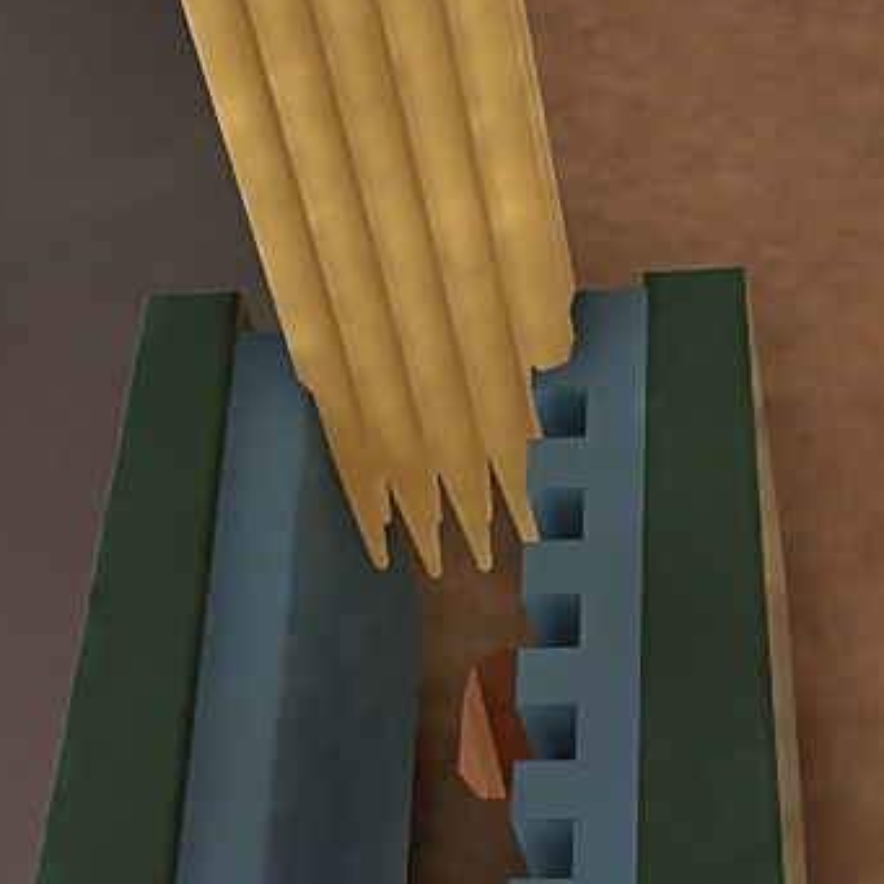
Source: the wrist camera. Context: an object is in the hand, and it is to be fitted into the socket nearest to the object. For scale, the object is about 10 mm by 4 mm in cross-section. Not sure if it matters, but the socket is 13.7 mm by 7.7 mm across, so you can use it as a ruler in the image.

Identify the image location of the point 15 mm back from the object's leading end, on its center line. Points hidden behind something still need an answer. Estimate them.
(429, 304)

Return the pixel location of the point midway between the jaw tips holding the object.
(486, 468)

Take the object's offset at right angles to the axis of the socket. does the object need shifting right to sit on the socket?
yes

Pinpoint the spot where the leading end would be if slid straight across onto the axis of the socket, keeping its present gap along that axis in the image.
(585, 531)

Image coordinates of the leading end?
(489, 552)

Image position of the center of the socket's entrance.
(618, 720)

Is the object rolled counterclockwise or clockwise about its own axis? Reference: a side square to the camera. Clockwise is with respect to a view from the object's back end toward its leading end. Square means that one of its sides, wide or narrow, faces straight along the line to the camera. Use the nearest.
Clockwise

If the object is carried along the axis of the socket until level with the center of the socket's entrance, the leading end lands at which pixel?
(531, 739)

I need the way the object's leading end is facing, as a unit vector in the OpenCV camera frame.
[0.19, 0.63, 0.76]

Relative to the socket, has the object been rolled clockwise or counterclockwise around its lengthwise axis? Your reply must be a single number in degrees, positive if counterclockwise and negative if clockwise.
1

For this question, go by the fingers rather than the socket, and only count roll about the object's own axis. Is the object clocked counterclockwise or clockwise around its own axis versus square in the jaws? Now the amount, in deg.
1 degree counterclockwise

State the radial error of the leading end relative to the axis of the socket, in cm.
0.38
